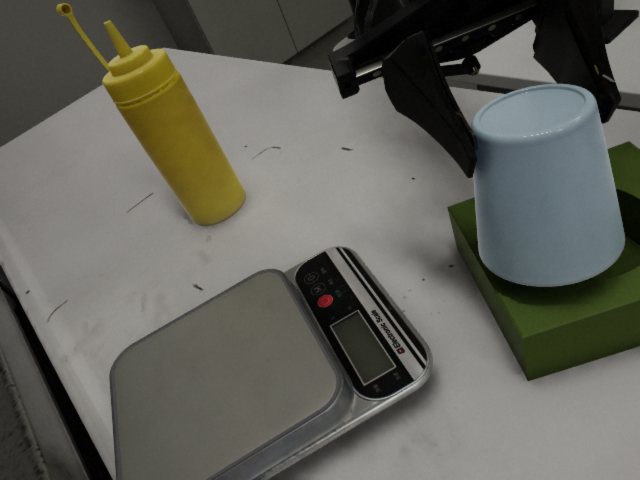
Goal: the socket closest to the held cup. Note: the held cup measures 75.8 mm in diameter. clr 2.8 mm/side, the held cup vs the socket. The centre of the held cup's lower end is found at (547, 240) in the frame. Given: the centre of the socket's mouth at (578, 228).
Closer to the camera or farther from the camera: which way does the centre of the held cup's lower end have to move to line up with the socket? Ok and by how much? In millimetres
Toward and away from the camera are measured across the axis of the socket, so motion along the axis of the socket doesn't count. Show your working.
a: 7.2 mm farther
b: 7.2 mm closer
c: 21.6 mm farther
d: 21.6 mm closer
Lower end at (547, 240), socket at (578, 228)
Gap along the axis ≈ 12.7 mm
Pushed straight in, it lands at (548, 256)
Its miss has a component of 26.3 px closer to the camera
Scale that way ≈ 1.22 px/mm
Offset = 26.3 / 1.22 = 21.6 mm
So: c

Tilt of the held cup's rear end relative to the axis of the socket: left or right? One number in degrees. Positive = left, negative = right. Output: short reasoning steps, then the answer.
Lower end at (547, 240)
50 mm back along its center line: (537, 164)
If it were straight, that would be at (542, 170)
The difference has a component of 4.9 px left
At about 2.17 px/mm, that's 4.9 / 2.17 = 2.3 mm
Its rear end leans asin(2.3 / 50) = 3° that way, so its lower end points right
So: +3

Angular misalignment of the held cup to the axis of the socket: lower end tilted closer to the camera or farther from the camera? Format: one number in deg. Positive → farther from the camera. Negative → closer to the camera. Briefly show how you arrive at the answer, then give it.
Lower end at (547, 240)
50 mm back along its center line: (537, 164)
If it were straight, that would be at (542, 170)
The difference has a component of 6.9 px farther from the camera
At about 1.22 px/mm, that's 6.9 / 1.22 = 5.7 mm
Its rear end leans asin(5.7 / 50) = 7° that way, so its lower end points closer to the camera
So: -7

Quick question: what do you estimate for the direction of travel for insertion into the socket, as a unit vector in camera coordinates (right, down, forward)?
[0.34, 0.70, 0.63]

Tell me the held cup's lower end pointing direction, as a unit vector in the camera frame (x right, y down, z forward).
[0.34, 0.77, 0.53]
